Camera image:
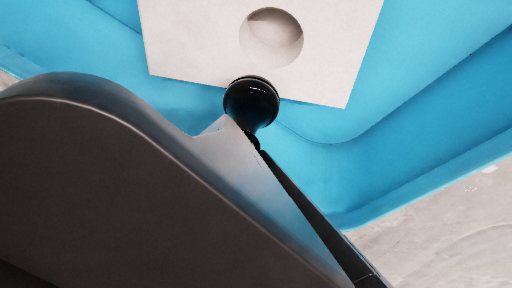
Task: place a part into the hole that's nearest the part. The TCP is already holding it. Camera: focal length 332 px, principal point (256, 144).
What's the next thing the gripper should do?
Move the part 14 mm closer to the camera. Then guide it straight in.
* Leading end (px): (253, 97)
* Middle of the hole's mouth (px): (270, 39)
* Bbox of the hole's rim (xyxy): [238, 7, 303, 68]
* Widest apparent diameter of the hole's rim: 66 px
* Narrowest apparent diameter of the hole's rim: 61 px
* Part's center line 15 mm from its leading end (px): (245, 124)
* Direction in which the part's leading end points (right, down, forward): [0.16, -0.67, 0.72]
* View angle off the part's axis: 36°
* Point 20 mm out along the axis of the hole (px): (262, 69)
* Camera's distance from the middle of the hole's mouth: 12.5 cm
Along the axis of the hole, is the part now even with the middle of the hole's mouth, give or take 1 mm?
No
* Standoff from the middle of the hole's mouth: 17 mm
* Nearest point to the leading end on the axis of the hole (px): (263, 65)
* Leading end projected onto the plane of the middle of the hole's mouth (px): (260, 71)
